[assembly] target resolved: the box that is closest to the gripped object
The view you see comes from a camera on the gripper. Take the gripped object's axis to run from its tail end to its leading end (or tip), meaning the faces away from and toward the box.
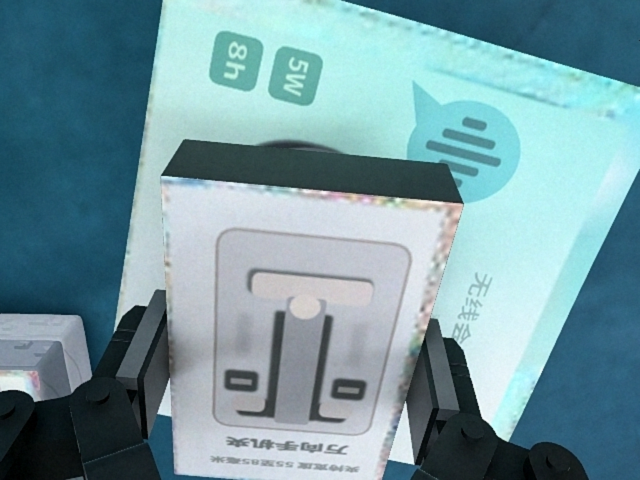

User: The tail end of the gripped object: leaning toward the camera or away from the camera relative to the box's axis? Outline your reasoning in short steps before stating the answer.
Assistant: If it were straight, the gripped object would be seen about 29° from end-on
It's seen about 39° from end-on
Its tail end leans 39 - 29 = 10° away from the camera, so its leading end points toward the camera
Final answer: away
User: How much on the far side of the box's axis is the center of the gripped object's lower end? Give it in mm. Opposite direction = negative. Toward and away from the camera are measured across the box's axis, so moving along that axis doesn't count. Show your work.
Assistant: Leading end at (298, 311), box at (357, 266)
Gap along the axis ≈ 23.7 mm
Pushed straight on, it lands at (300, 279)
Its miss has a component of 10.6 px away from the camera
Scale that way ≈ 2.55 px/mm
Offset = 10.6 / 2.55 = 4.2 mm
Final answer: 4.2
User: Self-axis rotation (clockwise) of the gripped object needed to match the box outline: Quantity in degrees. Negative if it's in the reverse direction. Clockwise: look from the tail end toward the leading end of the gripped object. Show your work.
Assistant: Across its leading end, its midline runs from (186, 300) to (408, 323)
Matched to the box, that would run from (187, 288) to (404, 334)
So it's rolled about 8° counterclockwise
Final answer: 8
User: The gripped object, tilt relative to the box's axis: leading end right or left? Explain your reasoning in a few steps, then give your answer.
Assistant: Leading end at (298, 311)
20 mm back along its center line: (294, 356)
If it were straight, that would be at (295, 346)
The difference has a component of 2.7 px left
At about 3.5 px/mm, that's 2.7 / 3.5 = 0.8 mm
Its tail end leans asin(0.8 / 20) = 2° that way, so its leading end points right
Final answer: right
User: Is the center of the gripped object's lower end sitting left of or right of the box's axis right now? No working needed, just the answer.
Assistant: left
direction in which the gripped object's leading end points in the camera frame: [0.03, -0.53, 0.85]
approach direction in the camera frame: [0.00, -0.37, 0.93]
